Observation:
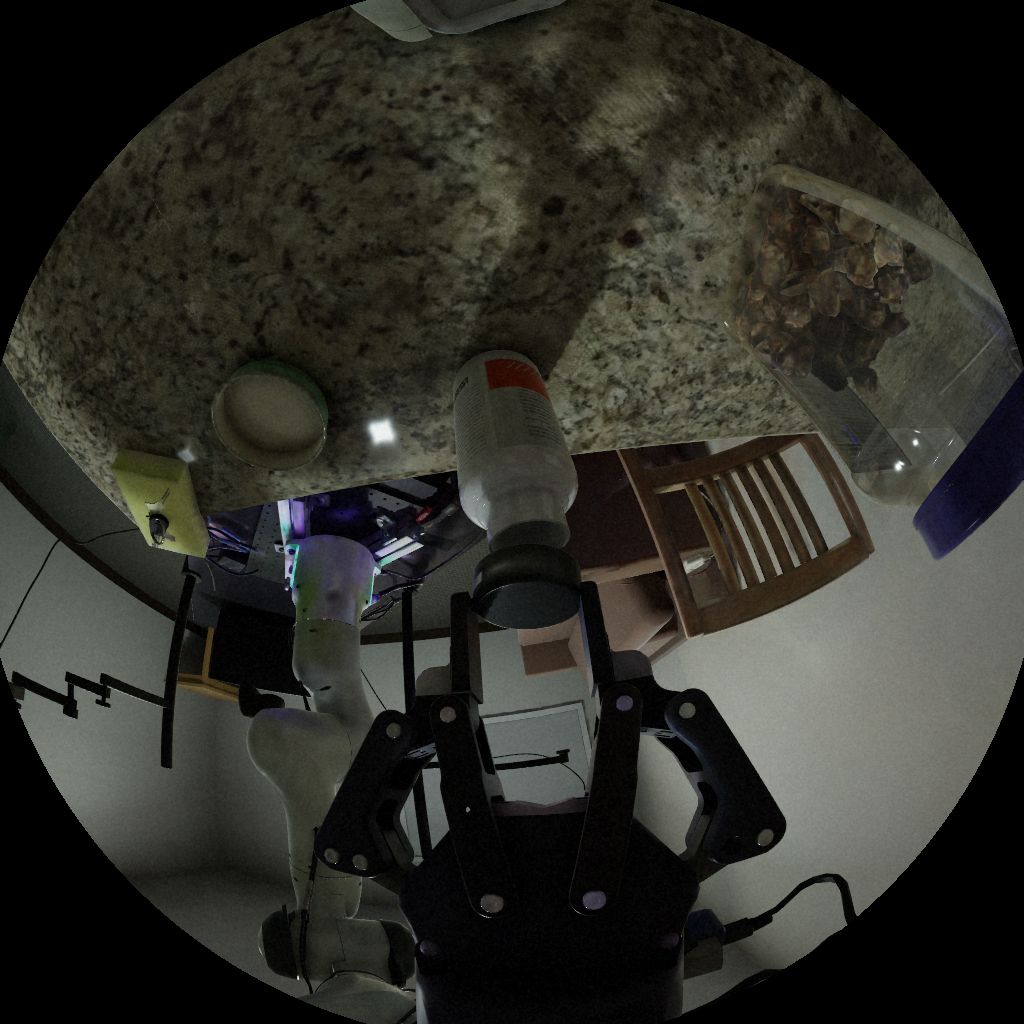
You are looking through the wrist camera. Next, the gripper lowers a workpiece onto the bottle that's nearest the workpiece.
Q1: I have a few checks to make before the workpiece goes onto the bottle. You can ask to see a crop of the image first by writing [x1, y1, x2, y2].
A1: [440, 470, 610, 640]
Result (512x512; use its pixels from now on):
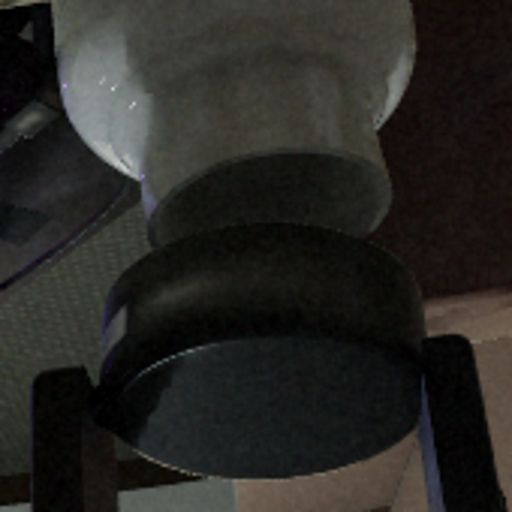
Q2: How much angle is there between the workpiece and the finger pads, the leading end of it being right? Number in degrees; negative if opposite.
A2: 1
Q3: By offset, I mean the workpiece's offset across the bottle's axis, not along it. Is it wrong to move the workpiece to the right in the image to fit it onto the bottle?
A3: No
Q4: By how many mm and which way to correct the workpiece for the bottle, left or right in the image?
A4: 3.3 mm right
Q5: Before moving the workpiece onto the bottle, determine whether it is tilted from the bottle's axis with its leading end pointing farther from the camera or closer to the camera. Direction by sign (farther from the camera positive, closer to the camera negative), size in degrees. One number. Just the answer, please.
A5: 8
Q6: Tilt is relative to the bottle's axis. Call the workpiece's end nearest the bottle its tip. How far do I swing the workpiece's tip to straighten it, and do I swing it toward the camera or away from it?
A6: 8°, toward the camera
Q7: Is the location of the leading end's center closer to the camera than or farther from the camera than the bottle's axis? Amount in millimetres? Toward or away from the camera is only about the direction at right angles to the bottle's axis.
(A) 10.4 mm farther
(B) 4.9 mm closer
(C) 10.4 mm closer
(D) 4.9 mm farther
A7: D
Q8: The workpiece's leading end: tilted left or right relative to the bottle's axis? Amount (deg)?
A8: right, 7 degrees
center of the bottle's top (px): (270, 218)
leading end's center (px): (263, 317)
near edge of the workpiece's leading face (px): (245, 220)
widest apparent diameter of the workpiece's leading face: 319 px
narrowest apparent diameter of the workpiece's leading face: 175 px
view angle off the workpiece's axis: 57 degrees
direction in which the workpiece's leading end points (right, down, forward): [-0.01, -0.73, 0.68]
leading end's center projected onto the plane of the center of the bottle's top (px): (249, 242)
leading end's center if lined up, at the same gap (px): (286, 295)
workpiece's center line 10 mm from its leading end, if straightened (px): (277, 390)
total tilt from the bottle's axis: 11 degrees
